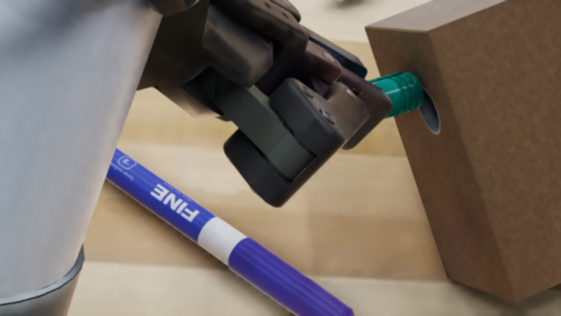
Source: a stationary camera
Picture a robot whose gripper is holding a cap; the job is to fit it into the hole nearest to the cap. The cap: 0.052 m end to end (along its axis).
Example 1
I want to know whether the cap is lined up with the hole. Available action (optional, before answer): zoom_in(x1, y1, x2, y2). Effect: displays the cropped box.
zoom_in(340, 20, 480, 160)
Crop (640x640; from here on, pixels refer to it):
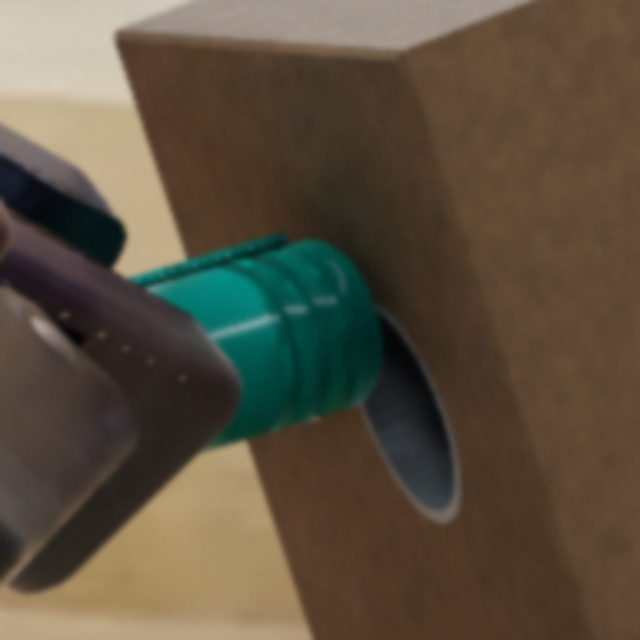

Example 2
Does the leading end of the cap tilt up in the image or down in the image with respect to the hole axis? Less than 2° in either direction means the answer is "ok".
Down

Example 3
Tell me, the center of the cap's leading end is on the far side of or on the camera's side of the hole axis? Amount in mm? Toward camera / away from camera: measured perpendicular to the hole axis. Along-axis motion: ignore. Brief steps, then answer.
Leading end at (330, 313), hole at (395, 399)
Gap along the axis ≈ 1.6 mm
Pushed straight in, it lands at (350, 305)
Its miss has a component of 7.5 px away from the camera
Scale that way ≈ 4.65 px/mm
Offset = 7.5 / 4.65 = 1.6 mm
Answer: 1.6 mm to the far side

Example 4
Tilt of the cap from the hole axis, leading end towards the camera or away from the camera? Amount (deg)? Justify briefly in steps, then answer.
If it were straight, the cap would be seen about 71° from end-on
It's seen about 58° from end-on
Its rear end leans 71 - 58 = 13° towards the camera, so its leading end points away from the camera
Answer: 13° away
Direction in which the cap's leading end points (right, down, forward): [0.84, -0.27, 0.47]
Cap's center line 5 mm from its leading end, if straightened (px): (266, 338)
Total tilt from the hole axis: 14°
